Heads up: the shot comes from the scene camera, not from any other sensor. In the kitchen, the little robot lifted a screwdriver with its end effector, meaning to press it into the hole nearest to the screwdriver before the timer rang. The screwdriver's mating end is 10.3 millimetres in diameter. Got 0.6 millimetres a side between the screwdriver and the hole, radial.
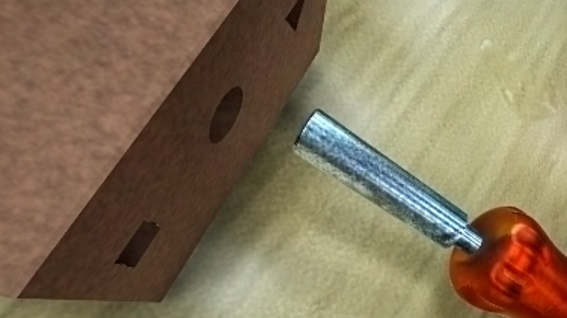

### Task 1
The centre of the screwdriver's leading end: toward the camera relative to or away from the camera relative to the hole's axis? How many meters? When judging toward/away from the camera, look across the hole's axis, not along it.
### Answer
0.004 m away

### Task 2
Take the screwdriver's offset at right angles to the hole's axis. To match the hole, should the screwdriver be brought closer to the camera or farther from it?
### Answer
Closer

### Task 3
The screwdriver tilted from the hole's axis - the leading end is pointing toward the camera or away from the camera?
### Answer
toward

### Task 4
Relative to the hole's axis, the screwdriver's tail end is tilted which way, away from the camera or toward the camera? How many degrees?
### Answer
5° away

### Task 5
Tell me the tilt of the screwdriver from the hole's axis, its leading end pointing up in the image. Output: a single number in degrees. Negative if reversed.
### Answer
3

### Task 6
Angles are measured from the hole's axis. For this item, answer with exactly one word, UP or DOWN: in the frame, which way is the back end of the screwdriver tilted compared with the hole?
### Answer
DOWN

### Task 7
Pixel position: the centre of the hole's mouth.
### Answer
(226, 115)

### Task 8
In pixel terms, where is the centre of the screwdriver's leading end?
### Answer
(303, 129)

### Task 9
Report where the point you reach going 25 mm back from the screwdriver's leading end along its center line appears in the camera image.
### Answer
(404, 197)

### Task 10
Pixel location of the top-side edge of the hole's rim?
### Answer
(240, 87)

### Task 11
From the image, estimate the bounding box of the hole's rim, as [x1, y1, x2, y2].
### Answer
[208, 86, 242, 143]

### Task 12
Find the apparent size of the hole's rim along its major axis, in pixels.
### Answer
63

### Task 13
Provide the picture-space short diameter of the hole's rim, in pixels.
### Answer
22

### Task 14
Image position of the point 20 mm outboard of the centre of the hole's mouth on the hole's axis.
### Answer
(328, 173)

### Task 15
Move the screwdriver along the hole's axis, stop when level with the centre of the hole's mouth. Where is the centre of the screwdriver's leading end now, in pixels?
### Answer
(244, 93)

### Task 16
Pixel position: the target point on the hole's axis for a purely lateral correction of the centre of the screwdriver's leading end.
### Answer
(289, 151)
